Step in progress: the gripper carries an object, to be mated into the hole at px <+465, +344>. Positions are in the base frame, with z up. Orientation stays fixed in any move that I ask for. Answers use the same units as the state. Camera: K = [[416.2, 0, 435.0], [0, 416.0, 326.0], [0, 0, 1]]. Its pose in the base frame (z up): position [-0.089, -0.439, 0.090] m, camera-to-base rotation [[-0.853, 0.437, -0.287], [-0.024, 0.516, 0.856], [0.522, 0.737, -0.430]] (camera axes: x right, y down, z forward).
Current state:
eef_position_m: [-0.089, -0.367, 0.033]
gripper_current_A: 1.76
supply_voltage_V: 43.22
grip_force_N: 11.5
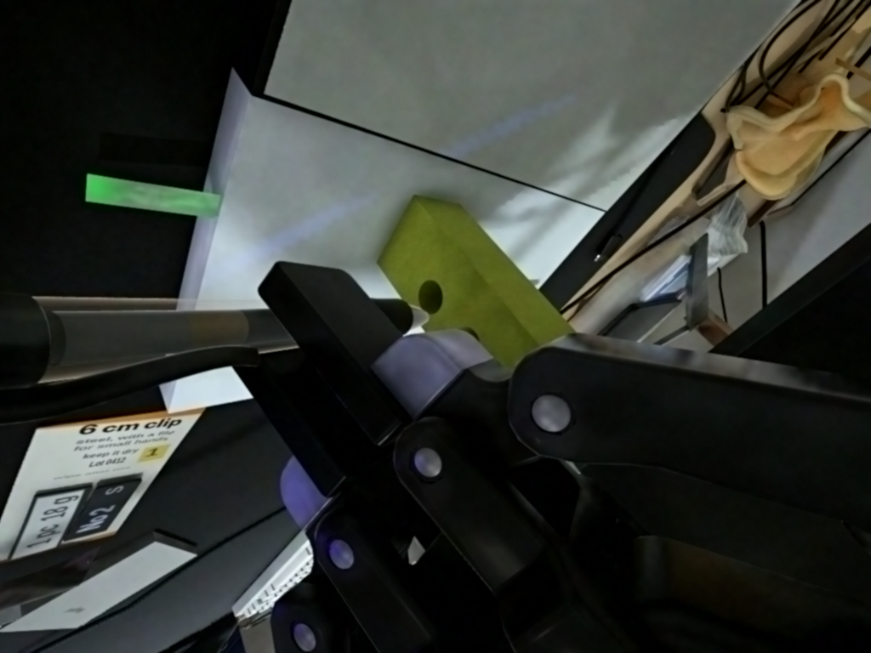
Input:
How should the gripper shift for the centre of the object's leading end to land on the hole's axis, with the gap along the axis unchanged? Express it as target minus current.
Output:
[0.002, 0.003, 0.011]
